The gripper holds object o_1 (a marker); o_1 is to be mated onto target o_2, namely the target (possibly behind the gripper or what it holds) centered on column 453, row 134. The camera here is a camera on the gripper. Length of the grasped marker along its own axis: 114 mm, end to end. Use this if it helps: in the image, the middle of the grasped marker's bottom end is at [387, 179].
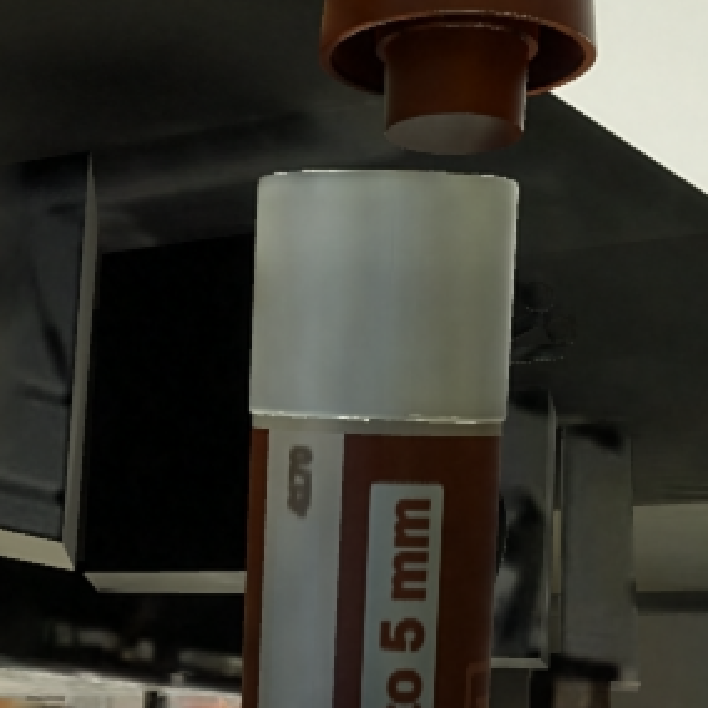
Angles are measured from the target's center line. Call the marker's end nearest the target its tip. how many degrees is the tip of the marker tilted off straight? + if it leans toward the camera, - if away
+12°
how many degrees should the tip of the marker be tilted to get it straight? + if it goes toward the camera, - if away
-12°
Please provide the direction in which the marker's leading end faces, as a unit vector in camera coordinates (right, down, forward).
[0.03, -0.99, -0.11]
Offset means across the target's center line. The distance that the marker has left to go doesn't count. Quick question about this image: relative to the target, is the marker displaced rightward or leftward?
It's displaced leftward.
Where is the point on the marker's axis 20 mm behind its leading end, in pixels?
[374, 466]
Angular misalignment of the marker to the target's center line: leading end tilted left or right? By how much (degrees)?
1 degree right
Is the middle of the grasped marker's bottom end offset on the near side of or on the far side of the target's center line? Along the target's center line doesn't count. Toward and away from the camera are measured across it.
far side
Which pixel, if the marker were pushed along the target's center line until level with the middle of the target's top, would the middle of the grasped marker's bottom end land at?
[388, 149]
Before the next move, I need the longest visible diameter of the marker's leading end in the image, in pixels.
259
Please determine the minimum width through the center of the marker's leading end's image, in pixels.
19
